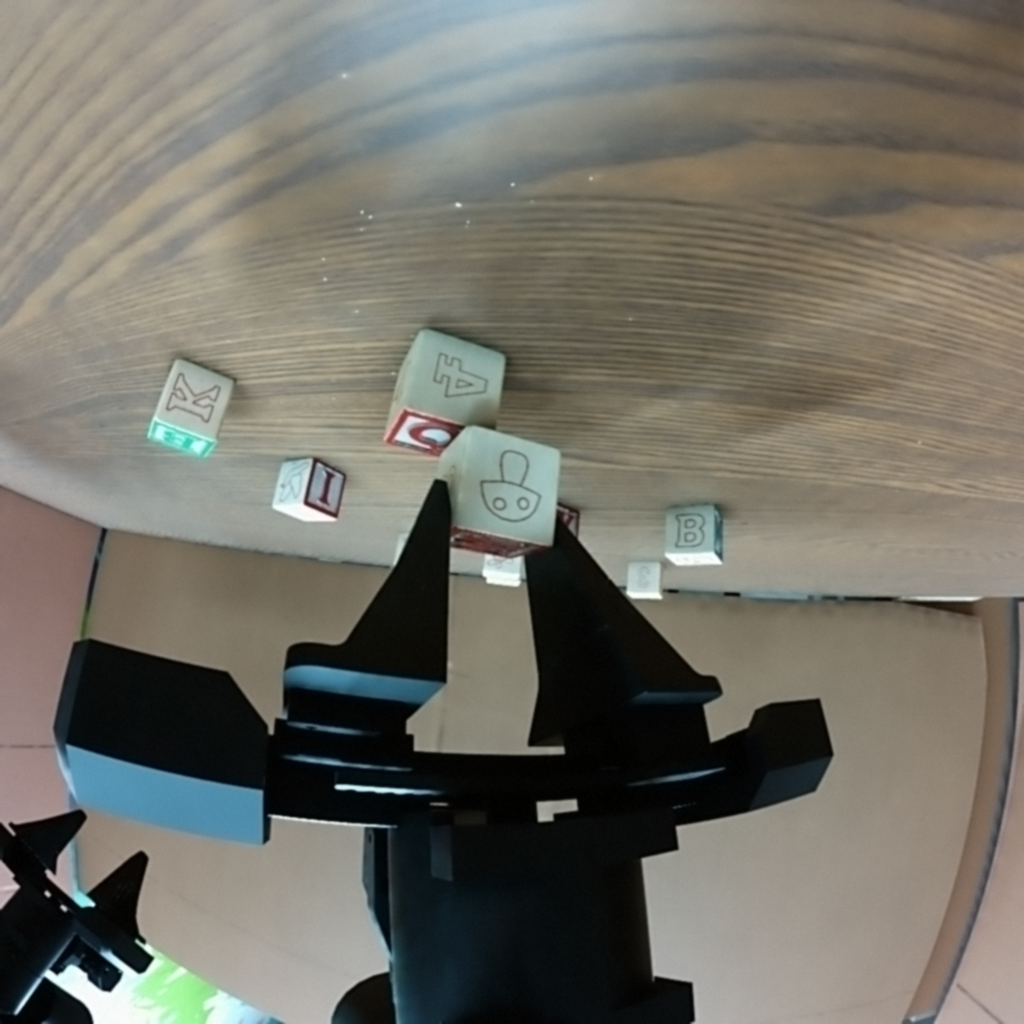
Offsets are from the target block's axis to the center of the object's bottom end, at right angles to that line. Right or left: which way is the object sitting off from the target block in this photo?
right

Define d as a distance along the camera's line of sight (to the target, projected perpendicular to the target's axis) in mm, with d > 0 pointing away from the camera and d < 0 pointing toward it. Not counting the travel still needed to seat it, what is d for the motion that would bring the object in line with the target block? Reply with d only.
5

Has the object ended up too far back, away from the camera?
No
